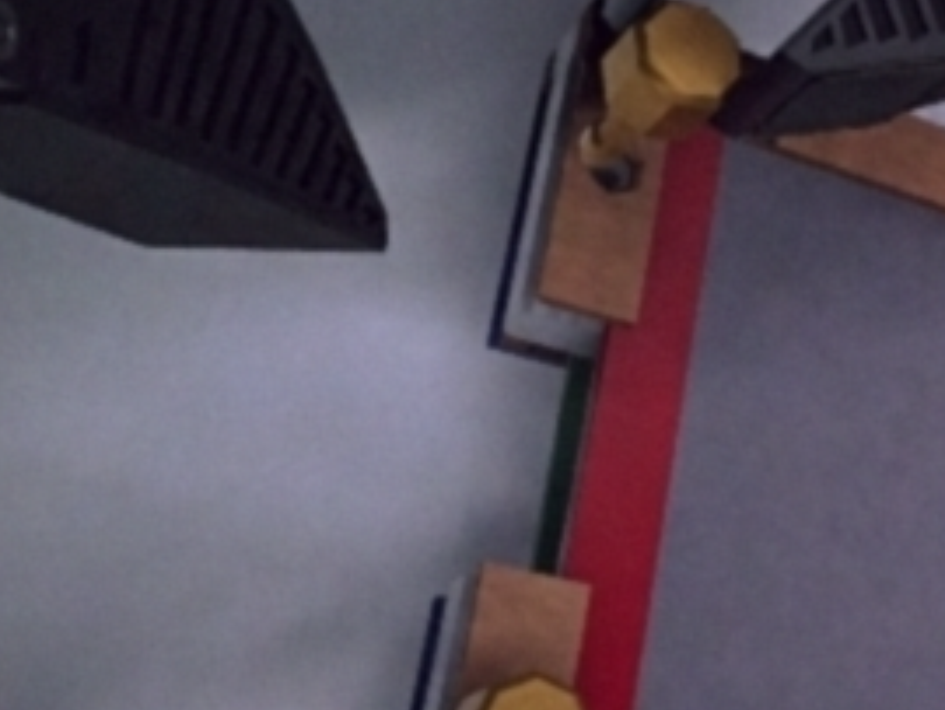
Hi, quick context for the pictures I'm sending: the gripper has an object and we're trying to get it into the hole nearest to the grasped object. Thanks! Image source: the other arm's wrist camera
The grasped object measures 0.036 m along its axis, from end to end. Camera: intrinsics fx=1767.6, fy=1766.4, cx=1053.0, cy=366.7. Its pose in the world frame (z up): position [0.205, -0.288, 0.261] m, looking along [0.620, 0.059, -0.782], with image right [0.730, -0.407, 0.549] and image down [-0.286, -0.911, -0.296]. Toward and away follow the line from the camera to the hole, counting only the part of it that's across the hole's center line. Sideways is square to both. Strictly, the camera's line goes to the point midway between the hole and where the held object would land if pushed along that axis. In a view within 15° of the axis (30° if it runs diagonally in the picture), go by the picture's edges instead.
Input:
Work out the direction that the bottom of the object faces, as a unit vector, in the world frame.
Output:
[-0.02, 0.01, -1.00]
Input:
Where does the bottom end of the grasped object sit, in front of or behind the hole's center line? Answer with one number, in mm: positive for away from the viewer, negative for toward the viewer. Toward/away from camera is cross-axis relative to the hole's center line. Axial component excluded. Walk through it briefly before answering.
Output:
Bottom at (590, 158), hole at (613, 165)
Gap along the axis ≈ 6.5 mm
Pushed straight in, it lands at (575, 175)
Its miss has a component of 32.8 px toward the viewer
Scale that way ≈ 5.75 px/mm
Offset = 32.8 / 5.75 = 5.7 mm
Answer: -5.7
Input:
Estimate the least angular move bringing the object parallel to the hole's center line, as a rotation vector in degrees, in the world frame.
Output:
[0, -1, 0]
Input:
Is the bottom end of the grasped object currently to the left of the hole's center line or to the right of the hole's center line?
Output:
left
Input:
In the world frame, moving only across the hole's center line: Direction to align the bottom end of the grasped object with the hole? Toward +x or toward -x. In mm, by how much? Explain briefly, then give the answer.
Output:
Move to the right ≈ 3.2 mm, along [0.50, -0.87, 0.00]
Move away from the viewer ≈ 5.7 mm, along [0.87, 0.50, 0.00]
x: 3.2 × 0.5 + 5.7 × 0.87 = 6.6 mm
Answer: +x, 6.6 mm
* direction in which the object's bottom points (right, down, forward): [-0.57, 0.29, 0.77]
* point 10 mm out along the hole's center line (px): (638, 138)
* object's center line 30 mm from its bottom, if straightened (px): (668, 70)
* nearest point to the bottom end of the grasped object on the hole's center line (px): (629, 148)
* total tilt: 1°
